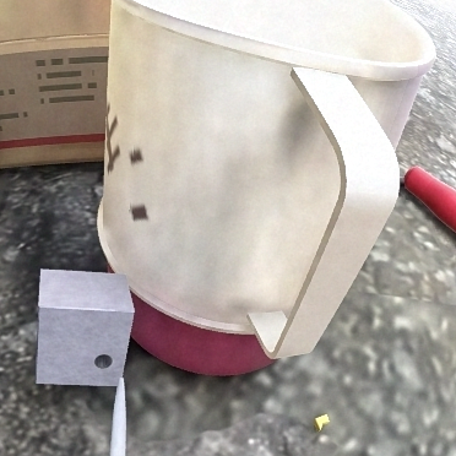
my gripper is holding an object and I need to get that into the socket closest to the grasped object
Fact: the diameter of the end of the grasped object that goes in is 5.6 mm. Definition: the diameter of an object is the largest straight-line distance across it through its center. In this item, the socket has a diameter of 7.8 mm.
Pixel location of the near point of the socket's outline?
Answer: (102,354)
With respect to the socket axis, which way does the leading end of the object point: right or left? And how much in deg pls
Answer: Right, 8.3 deg
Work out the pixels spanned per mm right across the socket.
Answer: 2.2
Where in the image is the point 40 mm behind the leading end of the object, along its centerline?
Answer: (117,449)
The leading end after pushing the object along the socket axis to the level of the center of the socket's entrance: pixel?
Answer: (118,365)
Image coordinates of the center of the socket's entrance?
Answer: (103,361)
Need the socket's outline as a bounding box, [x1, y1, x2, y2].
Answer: [94, 354, 112, 368]
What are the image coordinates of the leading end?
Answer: (121,379)
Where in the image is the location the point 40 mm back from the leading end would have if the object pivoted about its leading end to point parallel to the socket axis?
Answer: (132,446)
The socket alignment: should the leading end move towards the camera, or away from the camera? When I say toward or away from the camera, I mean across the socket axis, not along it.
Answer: Towards
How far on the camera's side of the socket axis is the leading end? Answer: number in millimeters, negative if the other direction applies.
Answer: -4
